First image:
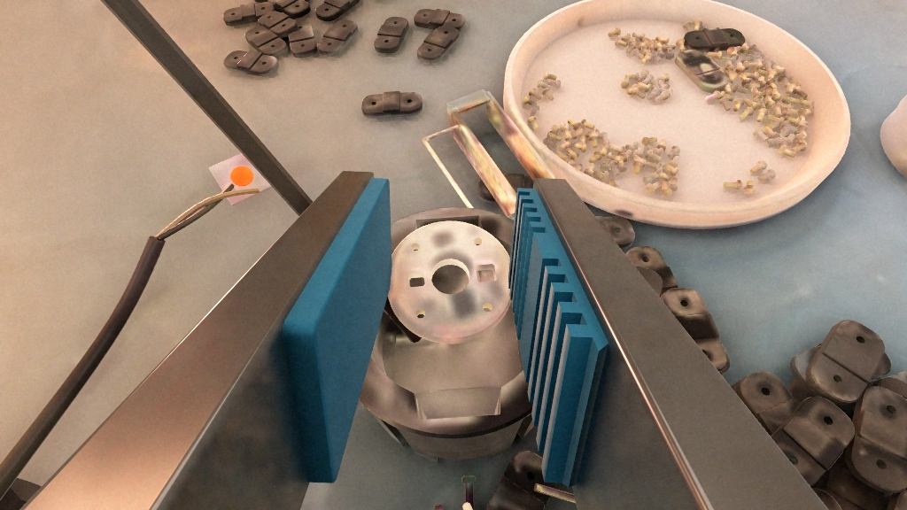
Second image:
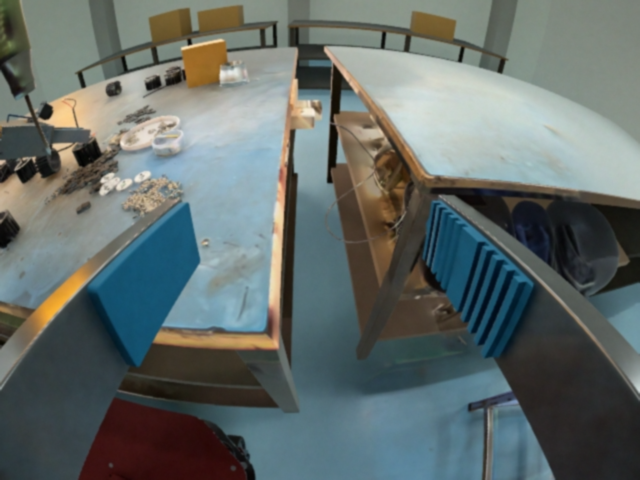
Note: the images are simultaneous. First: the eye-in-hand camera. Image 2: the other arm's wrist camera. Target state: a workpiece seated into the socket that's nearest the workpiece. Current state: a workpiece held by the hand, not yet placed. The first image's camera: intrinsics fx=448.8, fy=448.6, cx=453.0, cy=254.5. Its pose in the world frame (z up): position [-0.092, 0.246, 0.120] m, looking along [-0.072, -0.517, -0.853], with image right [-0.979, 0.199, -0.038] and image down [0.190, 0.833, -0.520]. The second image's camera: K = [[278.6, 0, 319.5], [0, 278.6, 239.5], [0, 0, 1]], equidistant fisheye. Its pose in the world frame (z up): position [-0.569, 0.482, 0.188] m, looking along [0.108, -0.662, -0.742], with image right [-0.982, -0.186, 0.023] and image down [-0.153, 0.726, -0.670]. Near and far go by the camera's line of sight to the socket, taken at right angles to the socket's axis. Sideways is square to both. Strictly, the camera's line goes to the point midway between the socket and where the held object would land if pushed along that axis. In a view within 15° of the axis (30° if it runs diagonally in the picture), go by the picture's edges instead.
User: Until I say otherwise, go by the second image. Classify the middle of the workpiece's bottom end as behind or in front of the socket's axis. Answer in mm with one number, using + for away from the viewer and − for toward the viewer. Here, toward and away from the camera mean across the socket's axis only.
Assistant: 1.6

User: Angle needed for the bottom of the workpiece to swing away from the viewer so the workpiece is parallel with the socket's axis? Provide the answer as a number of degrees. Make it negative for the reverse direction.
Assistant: -4.7

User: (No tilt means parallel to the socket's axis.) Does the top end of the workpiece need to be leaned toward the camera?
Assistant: No

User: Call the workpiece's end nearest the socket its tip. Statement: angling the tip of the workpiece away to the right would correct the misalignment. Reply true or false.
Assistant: false

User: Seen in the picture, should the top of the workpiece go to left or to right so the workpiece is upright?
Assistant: right

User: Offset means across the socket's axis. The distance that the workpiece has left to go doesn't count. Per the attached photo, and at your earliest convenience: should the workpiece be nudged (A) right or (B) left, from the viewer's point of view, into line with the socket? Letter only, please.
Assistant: B
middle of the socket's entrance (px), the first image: (452, 305)
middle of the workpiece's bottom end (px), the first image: (450, 281)
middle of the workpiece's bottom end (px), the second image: (84, 140)
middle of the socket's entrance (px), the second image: (83, 143)
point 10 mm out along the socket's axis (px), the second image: (81, 138)
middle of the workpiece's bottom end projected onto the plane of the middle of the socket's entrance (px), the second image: (84, 141)
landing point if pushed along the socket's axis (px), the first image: (450, 287)

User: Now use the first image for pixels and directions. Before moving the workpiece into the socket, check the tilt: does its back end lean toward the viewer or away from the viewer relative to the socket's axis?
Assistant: toward
